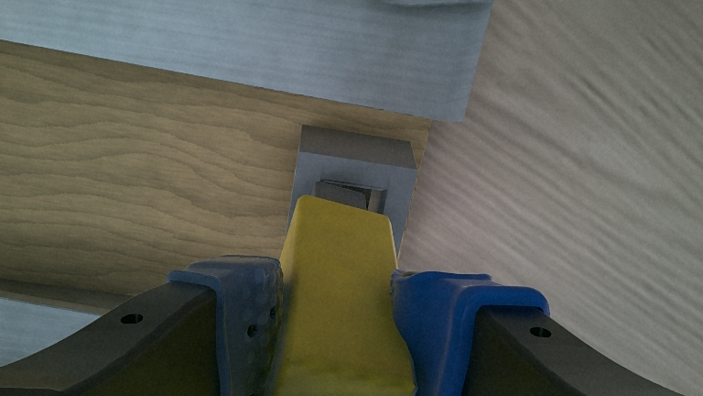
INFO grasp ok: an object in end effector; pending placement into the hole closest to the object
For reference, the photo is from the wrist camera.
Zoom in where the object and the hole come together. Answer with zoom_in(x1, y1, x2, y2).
zoom_in(220, 120, 450, 350)
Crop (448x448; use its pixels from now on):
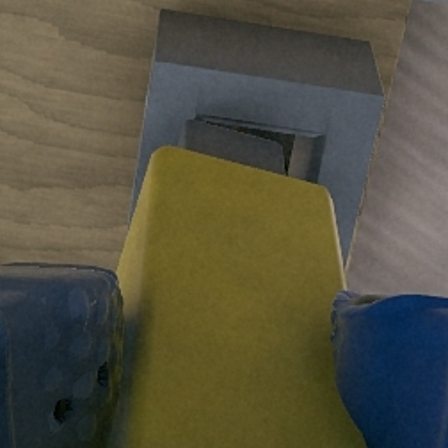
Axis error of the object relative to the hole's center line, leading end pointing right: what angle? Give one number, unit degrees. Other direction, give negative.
0
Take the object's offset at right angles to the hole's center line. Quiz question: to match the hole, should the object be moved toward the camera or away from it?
Away from it
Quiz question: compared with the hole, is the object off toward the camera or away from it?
Toward it
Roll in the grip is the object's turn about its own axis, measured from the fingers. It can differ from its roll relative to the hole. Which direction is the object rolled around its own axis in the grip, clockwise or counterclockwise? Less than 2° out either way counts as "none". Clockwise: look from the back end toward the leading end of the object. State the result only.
Clockwise
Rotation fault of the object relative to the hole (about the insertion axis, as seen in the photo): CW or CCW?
CW
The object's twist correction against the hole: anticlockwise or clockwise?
The twist correction is anticlockwise.
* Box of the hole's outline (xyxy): [180, 118, 322, 244]
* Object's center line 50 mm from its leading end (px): [221, 414]
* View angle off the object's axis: 26°
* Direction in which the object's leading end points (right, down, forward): [-0.03, -0.43, 0.90]
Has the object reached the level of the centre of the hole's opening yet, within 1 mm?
Yes
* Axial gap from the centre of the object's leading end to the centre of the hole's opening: 0.6 mm
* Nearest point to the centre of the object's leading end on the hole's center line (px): [250, 185]
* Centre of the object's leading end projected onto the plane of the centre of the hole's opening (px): [220, 162]
